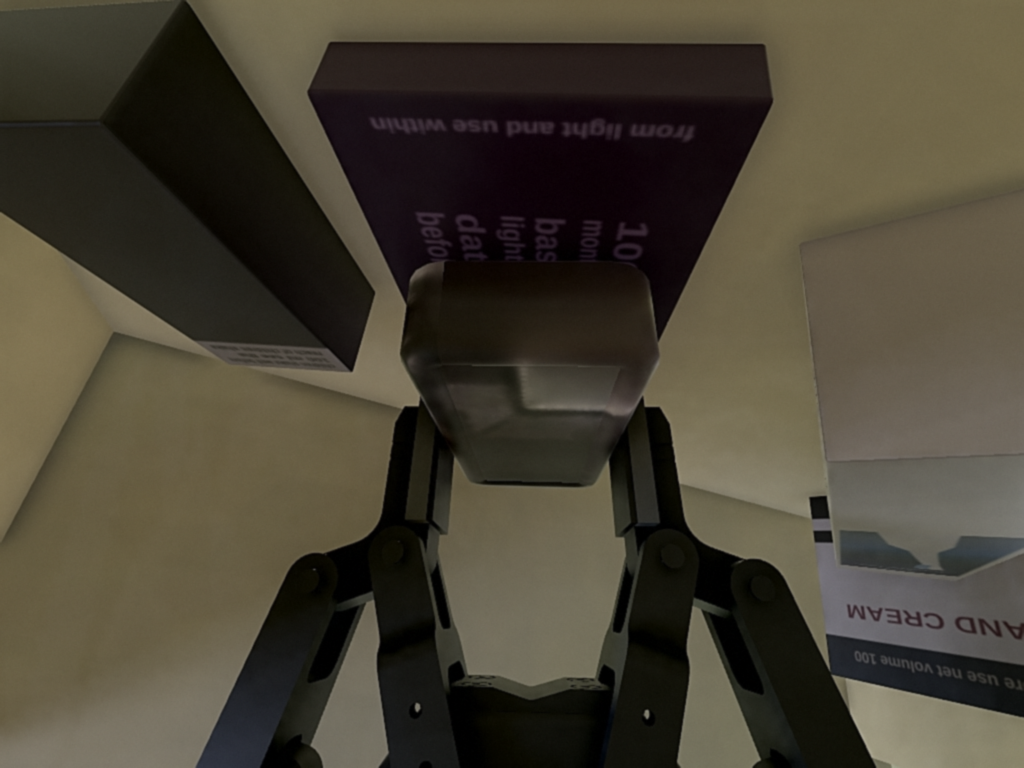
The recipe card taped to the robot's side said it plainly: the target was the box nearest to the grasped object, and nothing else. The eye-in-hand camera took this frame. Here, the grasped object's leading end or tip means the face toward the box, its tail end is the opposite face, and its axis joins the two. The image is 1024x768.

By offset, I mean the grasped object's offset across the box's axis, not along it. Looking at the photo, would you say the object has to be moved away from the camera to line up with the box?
No

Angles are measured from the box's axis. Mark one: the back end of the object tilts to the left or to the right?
right

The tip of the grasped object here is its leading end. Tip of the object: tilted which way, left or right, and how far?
5° to the left

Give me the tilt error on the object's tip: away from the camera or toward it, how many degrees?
Away from the camera, 2°

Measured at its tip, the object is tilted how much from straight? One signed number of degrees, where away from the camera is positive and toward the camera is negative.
+2°

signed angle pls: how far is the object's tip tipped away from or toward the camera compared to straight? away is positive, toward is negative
+2°
